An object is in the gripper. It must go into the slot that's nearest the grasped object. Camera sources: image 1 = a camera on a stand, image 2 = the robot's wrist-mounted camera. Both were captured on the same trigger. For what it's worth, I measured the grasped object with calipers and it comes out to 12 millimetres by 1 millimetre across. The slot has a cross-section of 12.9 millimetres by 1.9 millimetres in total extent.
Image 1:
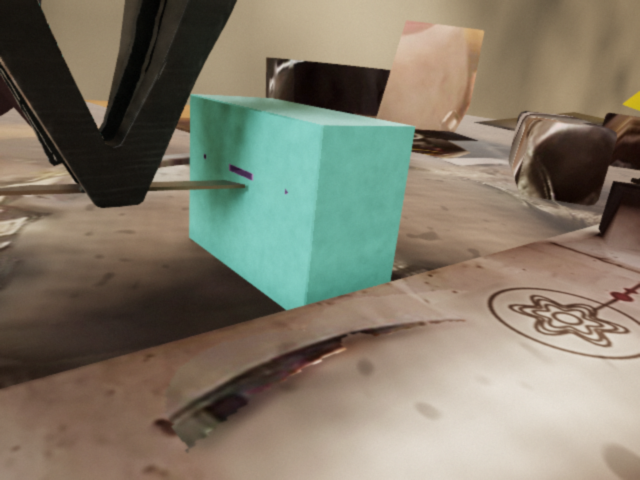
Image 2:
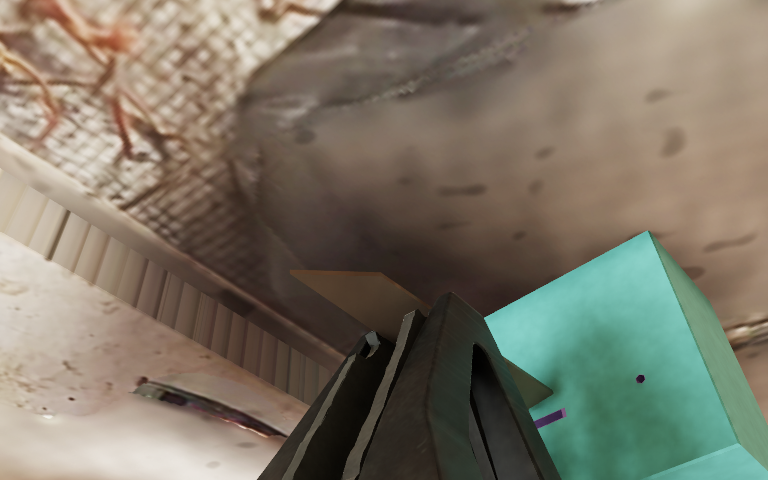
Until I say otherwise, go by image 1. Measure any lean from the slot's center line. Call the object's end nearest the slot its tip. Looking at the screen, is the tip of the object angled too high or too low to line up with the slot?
Too low

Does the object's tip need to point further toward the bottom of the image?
No

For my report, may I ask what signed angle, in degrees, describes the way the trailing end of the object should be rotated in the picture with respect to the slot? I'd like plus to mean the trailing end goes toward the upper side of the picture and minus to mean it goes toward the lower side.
-2°

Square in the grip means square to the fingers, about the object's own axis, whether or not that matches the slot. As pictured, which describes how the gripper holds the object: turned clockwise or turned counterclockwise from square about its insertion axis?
It's held turned counterclockwise from square.

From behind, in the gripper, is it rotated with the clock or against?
against

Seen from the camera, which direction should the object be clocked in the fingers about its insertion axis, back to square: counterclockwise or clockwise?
clockwise

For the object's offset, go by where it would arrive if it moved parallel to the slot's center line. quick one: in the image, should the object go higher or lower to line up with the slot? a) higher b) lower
a

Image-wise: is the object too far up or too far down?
Too far down

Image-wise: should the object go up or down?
Up

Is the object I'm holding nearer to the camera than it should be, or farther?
It's farther than it should be.

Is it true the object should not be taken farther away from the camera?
Yes

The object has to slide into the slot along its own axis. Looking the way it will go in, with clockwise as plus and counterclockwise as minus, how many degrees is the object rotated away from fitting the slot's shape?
-7°

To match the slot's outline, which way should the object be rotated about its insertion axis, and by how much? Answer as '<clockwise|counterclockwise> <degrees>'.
clockwise 7
